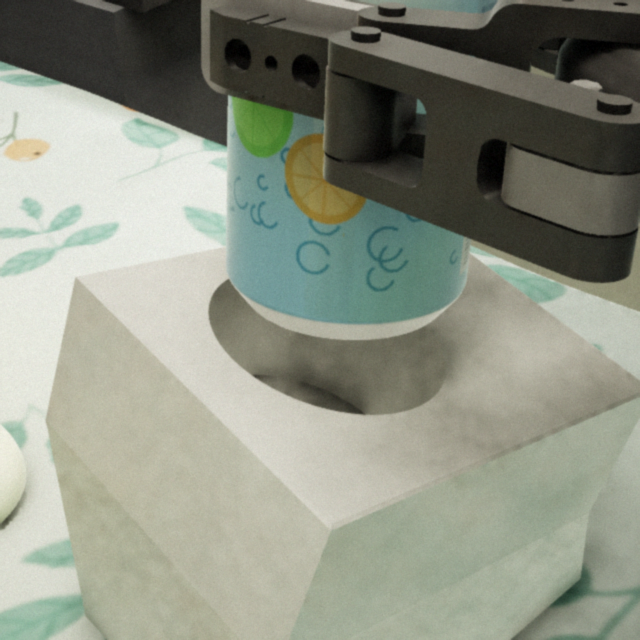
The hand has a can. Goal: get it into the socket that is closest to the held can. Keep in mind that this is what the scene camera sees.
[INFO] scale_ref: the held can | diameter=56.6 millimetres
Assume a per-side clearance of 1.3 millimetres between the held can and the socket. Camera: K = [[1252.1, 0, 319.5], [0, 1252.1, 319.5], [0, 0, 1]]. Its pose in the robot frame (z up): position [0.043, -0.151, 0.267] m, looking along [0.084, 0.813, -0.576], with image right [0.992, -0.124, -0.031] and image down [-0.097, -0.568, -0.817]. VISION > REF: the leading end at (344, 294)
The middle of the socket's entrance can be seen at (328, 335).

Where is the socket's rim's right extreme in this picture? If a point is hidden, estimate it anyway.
(445, 375)
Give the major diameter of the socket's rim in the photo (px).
247
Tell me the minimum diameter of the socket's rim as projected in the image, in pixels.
131
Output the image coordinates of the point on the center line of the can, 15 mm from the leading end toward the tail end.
(348, 236)
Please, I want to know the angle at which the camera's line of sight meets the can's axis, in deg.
64
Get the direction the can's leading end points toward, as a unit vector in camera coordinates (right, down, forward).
[-0.05, 0.89, 0.46]
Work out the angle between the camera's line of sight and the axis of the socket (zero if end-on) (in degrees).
58
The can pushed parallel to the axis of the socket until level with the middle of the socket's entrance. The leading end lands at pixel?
(332, 329)
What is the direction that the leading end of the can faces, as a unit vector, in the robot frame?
[-0.10, -0.13, -0.99]
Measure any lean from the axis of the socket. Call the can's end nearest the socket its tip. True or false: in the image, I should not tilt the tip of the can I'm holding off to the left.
False
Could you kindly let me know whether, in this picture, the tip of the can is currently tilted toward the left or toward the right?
The tip is tilted toward the right.
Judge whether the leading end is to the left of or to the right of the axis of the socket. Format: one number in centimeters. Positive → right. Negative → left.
0.03
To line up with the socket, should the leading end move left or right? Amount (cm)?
0.03 cm left
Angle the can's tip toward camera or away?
away
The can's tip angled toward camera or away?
toward
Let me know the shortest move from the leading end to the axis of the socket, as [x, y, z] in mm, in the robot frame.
[-1.1, -2.6, 0.4]
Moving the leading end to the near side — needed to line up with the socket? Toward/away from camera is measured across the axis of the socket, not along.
Yes
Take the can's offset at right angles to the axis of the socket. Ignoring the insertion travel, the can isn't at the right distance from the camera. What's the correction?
Bring it closer to the camera.
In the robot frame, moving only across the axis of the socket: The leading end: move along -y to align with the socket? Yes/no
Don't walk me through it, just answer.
Yes
